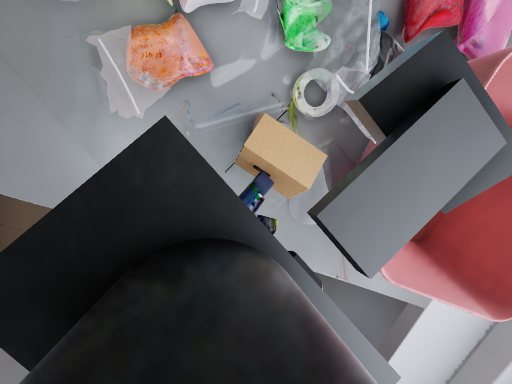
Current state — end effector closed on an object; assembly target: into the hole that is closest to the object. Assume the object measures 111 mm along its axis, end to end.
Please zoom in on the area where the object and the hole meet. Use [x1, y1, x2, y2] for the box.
[230, 130, 330, 230]
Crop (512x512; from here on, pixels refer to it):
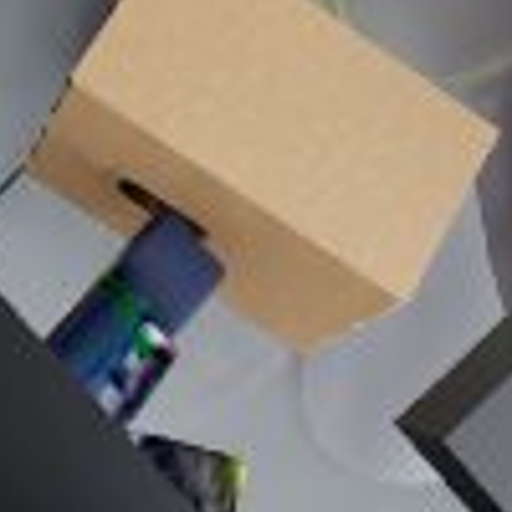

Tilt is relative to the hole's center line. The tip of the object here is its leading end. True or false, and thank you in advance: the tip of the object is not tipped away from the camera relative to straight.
False

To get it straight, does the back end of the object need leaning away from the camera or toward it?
Away from the camera

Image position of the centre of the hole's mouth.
(163, 211)

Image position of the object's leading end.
(193, 241)

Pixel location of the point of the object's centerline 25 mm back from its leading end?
(91, 356)

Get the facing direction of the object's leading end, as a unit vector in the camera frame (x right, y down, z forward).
[0.59, -0.66, 0.47]

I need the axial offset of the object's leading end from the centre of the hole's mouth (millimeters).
2.5 mm

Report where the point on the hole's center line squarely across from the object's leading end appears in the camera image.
(155, 224)

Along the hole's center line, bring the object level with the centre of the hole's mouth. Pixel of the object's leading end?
(201, 228)

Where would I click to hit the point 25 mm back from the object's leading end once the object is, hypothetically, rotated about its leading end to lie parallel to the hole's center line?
(108, 382)
